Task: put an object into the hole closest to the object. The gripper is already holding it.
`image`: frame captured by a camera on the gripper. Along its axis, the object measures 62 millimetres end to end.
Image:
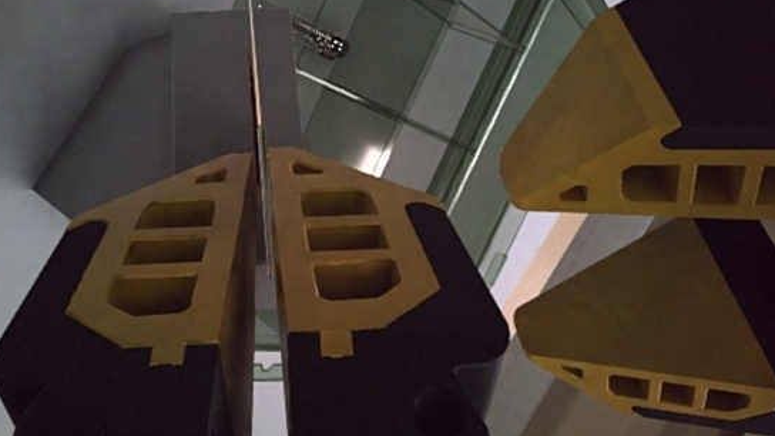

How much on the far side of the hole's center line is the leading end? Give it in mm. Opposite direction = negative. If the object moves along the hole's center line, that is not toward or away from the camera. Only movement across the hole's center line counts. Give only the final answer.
-24.2
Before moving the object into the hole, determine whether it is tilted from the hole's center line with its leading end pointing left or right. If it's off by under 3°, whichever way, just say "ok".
ok
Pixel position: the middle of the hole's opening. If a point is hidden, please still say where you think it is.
x=258, y=111
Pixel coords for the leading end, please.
x=265, y=197
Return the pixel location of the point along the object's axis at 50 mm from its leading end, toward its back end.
x=256, y=63
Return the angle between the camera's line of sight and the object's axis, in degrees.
27.3°
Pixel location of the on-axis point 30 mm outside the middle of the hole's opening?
x=253, y=31
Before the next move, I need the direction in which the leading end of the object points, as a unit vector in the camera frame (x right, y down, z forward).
[-0.03, 0.46, 0.89]
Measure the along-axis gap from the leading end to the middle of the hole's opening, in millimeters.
2.0 mm
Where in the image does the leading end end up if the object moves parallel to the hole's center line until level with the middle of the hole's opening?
x=265, y=201
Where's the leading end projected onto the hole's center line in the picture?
x=257, y=106
